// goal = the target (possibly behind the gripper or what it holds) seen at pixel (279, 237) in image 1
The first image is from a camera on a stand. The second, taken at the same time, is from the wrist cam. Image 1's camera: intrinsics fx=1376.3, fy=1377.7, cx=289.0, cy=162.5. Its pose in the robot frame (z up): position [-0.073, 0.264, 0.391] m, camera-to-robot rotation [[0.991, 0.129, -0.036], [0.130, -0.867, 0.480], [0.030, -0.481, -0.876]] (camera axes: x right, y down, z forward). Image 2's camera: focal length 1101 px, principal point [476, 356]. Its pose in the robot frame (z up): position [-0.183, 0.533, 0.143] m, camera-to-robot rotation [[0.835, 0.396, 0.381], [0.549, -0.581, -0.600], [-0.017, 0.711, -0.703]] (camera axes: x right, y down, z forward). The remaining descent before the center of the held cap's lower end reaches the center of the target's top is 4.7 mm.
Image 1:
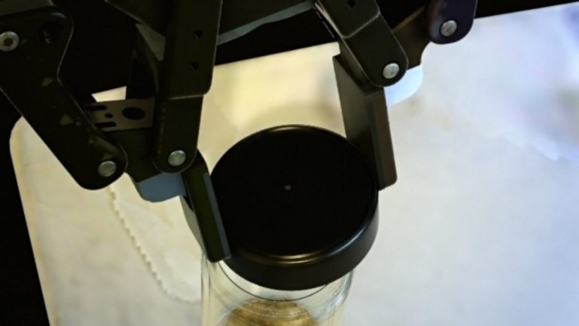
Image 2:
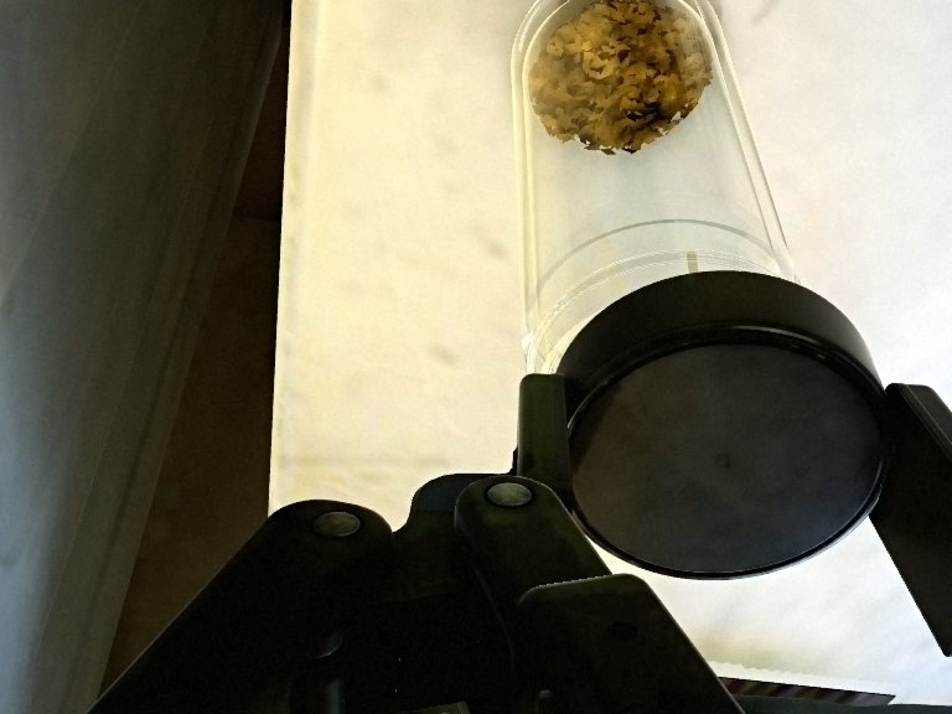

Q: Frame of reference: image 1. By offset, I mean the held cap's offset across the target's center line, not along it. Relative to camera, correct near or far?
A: Near
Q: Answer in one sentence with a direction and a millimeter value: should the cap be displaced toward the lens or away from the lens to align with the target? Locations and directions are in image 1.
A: It should be displaced 4.0 mm toward the lens.
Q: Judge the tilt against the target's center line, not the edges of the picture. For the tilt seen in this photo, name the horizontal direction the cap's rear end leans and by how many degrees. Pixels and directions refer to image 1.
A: Left, 6°
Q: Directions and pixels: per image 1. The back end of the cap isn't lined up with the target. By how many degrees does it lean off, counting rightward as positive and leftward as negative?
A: -6°
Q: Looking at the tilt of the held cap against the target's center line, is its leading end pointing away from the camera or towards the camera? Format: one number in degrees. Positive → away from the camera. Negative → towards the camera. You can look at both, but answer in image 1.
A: -7
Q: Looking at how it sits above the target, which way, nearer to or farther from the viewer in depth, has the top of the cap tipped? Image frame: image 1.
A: Away from the viewer
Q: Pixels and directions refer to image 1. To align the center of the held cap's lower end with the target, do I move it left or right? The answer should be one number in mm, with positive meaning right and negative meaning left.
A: -3.9
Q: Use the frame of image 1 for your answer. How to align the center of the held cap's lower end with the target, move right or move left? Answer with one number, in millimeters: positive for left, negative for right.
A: 3.9
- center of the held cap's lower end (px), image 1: [294, 218]
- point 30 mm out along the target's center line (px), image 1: [282, 190]
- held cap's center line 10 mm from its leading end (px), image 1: [291, 199]
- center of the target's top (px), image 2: [671, 389]
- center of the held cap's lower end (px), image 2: [710, 405]
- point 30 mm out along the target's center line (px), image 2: [694, 545]
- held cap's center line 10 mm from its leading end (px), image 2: [718, 447]
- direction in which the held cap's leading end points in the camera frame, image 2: [0.05, -0.59, 0.81]
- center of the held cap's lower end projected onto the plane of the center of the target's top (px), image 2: [706, 383]
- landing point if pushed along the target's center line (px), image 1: [293, 225]
